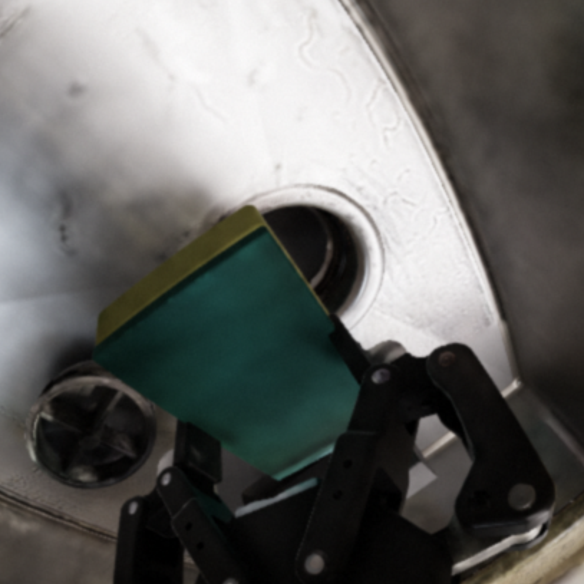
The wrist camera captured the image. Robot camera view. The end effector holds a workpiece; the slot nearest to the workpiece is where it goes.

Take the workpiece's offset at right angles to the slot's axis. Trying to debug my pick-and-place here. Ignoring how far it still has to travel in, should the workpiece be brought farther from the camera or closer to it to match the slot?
Farther
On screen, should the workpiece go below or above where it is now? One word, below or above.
below
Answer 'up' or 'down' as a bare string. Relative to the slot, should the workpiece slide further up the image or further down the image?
down
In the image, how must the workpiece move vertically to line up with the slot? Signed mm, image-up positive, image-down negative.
-32.2 mm
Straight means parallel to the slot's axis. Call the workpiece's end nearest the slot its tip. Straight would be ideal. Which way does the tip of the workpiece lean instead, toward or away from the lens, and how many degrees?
Away from the lens, 7°
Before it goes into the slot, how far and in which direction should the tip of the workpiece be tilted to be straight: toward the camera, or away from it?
7° toward the camera
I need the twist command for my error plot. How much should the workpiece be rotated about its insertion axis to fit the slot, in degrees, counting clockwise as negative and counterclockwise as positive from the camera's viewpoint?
4°
